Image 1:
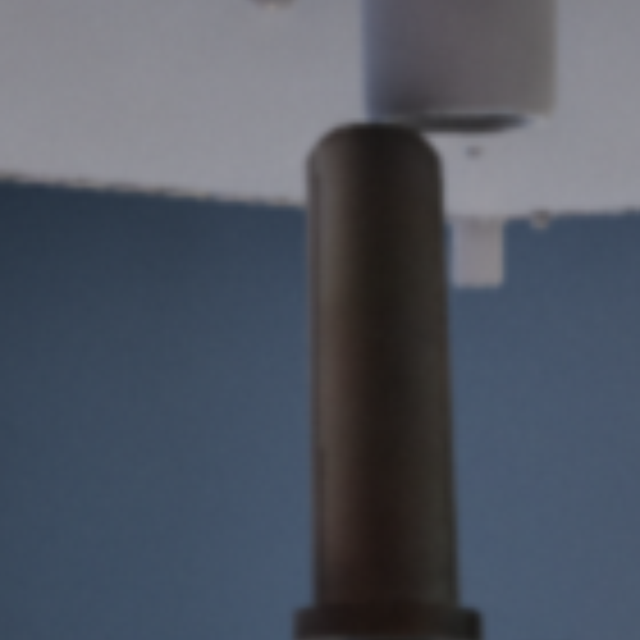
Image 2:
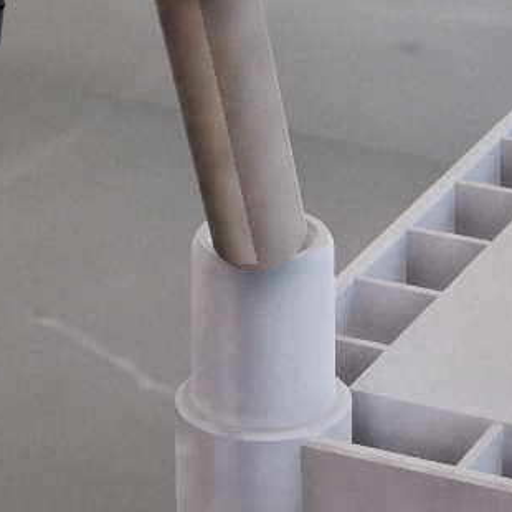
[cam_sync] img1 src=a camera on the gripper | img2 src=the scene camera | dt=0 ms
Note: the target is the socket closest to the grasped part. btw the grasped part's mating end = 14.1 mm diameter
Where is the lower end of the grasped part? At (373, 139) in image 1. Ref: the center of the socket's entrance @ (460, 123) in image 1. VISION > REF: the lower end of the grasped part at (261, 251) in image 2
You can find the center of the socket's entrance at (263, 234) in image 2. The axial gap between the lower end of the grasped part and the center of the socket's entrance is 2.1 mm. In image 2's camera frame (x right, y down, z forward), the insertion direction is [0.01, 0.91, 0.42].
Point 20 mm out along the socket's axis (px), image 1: (463, 315)
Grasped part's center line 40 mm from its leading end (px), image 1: (370, 532)
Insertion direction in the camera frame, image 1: [-0.02, -1.00, -0.10]
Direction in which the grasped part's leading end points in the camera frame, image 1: [0.00, -0.99, 0.13]
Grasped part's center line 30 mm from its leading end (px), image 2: (220, 67)
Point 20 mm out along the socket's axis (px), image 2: (262, 104)
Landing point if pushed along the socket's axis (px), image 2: (261, 265)
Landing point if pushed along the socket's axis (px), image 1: (372, 117)

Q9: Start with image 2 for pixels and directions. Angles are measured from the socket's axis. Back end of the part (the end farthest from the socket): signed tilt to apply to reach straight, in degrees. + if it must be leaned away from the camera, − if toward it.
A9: 7.3°

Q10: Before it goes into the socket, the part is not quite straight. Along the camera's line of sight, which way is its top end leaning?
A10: Toward the camera

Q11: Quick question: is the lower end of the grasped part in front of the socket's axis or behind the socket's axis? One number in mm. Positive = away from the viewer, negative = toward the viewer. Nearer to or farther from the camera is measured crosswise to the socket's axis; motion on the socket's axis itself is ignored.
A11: -10.4

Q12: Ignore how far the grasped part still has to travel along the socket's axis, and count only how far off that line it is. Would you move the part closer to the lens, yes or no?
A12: No
